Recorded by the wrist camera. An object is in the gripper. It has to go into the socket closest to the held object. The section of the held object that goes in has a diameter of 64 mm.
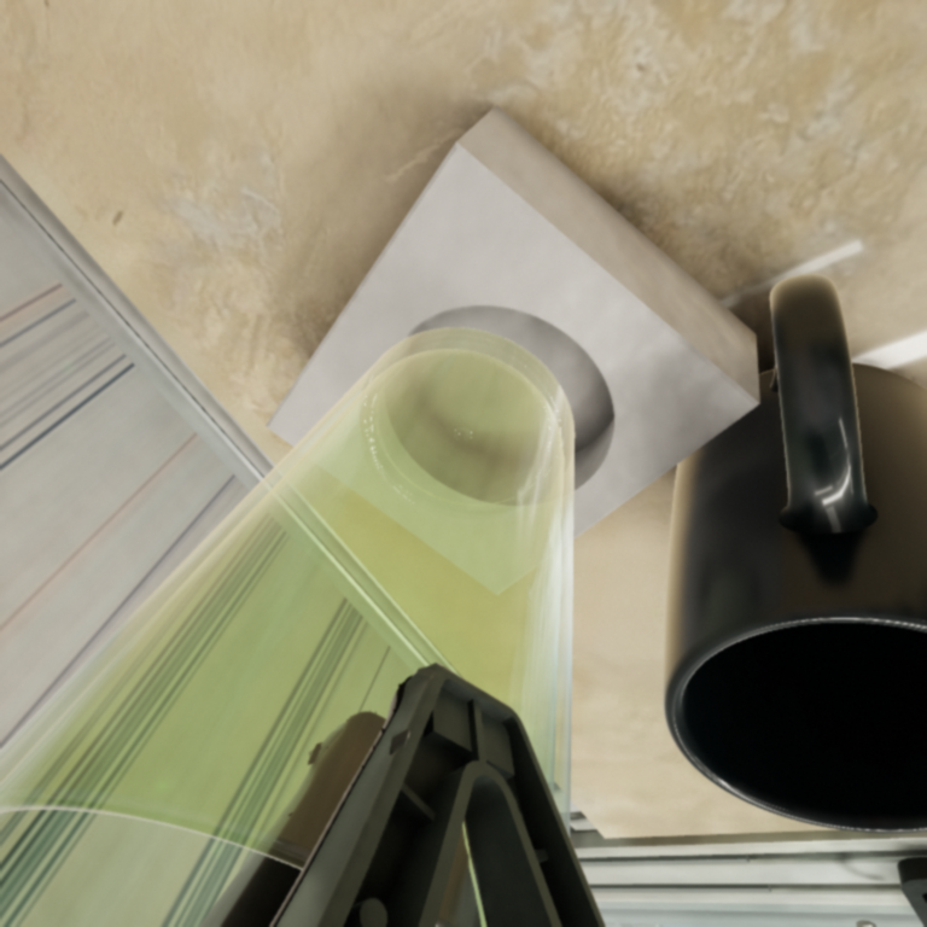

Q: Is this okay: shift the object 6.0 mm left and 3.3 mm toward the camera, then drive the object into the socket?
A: No. That move goes the wrong way. Swing the object's back end 2.2° left and 5.9° away from the camera, pivoting on its leading end. Shift the object 6.0 mm right and 3.3 mm toward the camera. Then push it straight in.

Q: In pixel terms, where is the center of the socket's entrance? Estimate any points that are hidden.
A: [495, 414]

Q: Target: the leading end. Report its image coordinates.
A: [465, 427]

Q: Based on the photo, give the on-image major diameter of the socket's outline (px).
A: 236

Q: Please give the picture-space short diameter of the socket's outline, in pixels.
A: 191

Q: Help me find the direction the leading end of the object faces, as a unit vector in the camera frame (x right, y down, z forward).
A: [0.21, -0.54, 0.82]

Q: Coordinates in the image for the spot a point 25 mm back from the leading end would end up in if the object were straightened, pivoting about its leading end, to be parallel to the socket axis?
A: [438, 482]

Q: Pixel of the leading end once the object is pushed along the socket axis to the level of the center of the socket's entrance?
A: [472, 414]
